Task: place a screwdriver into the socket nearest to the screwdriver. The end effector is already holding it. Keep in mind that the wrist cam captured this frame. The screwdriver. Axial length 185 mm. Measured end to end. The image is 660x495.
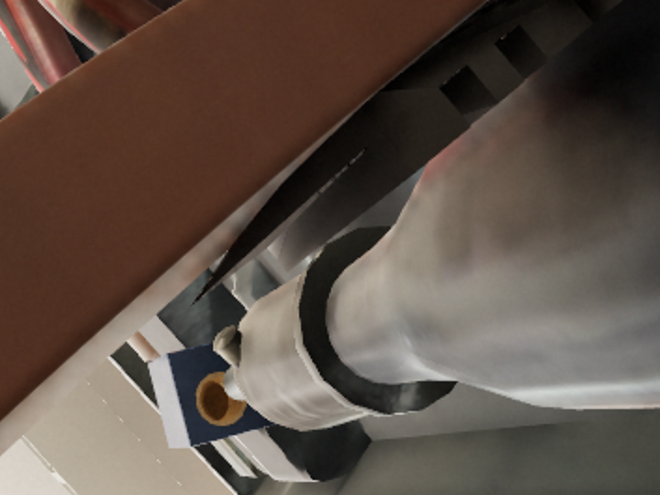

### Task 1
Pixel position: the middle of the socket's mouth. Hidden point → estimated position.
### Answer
(221, 398)
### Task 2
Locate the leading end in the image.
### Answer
(240, 382)
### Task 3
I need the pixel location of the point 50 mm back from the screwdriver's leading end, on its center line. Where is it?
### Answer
(318, 353)
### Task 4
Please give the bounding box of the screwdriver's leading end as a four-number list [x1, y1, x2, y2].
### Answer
[222, 365, 257, 400]
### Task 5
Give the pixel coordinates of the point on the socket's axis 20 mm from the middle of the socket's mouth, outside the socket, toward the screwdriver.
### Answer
(245, 392)
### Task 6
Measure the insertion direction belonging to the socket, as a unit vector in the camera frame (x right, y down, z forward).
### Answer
[-0.31, 0.11, 0.95]
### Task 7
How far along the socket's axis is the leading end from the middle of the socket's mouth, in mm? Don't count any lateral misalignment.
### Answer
Can't tell exactly when looking along the axis: probably 0 to 13 mm. A look from the side would help.
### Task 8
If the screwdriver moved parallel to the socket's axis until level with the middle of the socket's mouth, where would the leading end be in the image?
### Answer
(239, 383)
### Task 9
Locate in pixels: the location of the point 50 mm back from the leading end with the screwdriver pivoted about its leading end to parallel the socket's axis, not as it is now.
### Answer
(317, 359)
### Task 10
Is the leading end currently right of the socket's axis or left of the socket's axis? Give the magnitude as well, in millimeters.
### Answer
right, 3.8 mm
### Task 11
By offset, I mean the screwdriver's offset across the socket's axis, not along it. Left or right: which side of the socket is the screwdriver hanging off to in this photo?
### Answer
right
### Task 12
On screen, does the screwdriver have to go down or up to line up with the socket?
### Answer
Down
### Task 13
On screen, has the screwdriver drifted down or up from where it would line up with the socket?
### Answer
Up
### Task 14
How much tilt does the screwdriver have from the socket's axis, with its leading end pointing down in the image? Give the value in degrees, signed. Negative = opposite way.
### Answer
1
